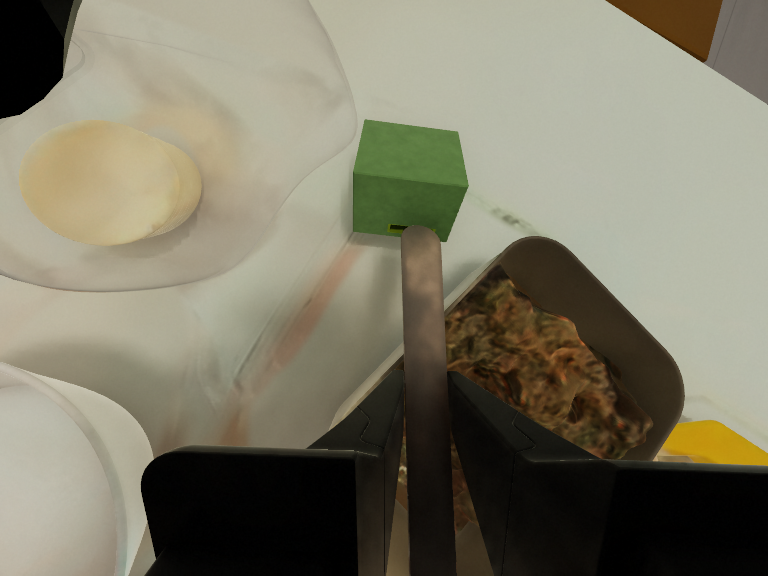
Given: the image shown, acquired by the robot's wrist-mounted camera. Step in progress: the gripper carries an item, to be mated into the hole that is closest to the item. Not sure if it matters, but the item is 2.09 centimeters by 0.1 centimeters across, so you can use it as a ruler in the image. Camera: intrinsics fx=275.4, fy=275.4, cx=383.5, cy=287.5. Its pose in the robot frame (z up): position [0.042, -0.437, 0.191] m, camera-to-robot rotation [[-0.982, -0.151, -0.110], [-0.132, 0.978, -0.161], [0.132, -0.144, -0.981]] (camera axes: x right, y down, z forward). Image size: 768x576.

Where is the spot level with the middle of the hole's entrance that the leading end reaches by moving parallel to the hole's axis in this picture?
(420, 209)

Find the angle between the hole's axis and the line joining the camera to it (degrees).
43°

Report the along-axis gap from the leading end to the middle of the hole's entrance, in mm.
13.5 mm

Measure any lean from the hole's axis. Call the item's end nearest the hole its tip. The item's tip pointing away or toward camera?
toward

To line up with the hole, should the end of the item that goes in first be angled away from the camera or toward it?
away

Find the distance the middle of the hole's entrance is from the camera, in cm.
17.0 cm

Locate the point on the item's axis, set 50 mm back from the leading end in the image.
(423, 308)

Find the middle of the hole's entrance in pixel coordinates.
(411, 230)

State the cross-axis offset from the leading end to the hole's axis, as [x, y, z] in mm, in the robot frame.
[0.7, 7.2, -14.5]

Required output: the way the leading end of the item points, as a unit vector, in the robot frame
[0.02, -0.91, -0.42]

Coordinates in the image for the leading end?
(420, 226)

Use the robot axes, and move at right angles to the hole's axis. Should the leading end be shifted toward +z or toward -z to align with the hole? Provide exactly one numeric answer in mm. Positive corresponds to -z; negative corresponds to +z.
14.5

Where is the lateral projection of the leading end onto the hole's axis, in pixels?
(411, 246)

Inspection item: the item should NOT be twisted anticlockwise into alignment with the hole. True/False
False

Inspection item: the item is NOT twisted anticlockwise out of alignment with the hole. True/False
True

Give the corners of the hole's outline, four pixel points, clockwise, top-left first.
(390, 224), (433, 229), (431, 236), (389, 231)

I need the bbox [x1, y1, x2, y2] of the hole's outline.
[389, 224, 433, 236]

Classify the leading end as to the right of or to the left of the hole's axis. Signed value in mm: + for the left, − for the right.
-5.2

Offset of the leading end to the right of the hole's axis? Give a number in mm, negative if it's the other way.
5.2

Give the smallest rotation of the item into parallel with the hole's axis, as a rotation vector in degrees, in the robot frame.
[2, 0, -1]

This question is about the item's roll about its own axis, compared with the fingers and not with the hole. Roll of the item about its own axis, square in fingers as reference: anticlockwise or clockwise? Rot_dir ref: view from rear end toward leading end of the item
clockwise

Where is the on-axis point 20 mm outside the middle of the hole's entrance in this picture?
(411, 255)

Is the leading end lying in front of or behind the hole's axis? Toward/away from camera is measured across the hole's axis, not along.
in front

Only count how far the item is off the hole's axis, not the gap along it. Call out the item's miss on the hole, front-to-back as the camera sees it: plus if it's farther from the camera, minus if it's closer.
-15.4 mm
